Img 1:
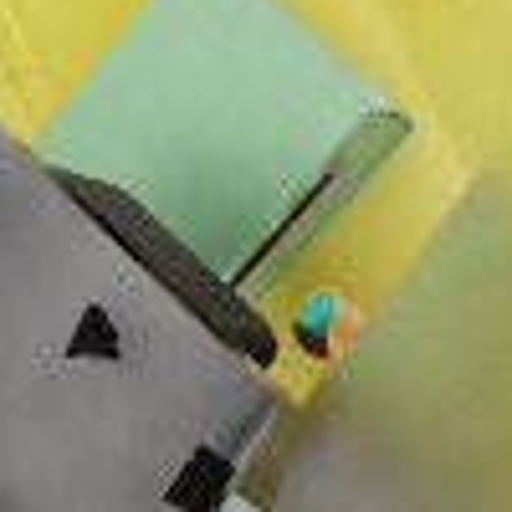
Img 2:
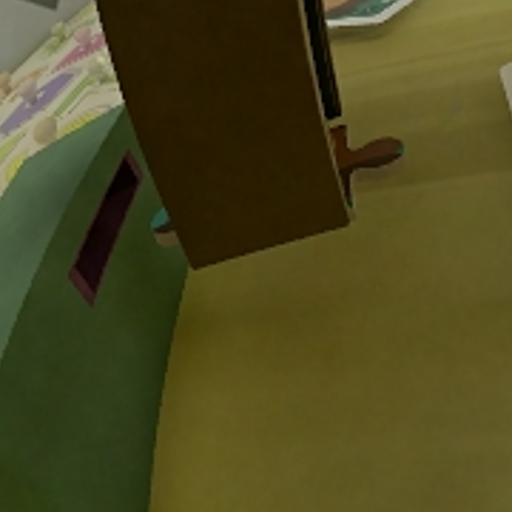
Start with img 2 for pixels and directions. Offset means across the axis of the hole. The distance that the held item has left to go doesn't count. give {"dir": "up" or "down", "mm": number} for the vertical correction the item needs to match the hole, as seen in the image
{"dir": "up", "mm": 5}
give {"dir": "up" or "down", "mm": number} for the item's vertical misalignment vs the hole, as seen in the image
{"dir": "down", "mm": 5}
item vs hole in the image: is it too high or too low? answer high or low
low
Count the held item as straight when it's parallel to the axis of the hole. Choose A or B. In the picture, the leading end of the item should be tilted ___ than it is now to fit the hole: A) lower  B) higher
A
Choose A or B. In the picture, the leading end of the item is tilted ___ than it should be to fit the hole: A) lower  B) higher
B
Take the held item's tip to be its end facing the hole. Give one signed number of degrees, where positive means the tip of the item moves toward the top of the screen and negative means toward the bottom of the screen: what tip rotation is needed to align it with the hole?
-6
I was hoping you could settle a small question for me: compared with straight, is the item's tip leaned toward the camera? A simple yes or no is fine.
Yes
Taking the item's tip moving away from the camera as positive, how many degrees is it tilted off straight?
-9°
